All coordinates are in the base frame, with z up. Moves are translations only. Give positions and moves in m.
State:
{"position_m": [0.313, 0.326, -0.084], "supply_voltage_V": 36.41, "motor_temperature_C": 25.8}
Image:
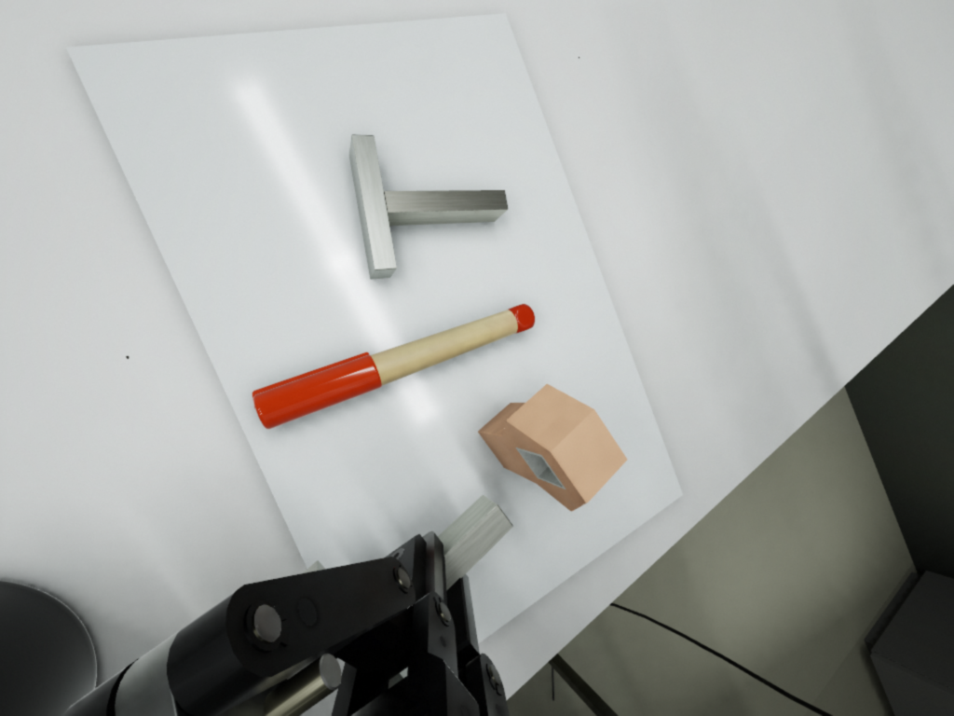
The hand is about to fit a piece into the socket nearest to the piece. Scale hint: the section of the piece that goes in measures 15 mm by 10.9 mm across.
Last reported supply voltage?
36.41 V
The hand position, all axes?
[0.313, 0.326, -0.084]
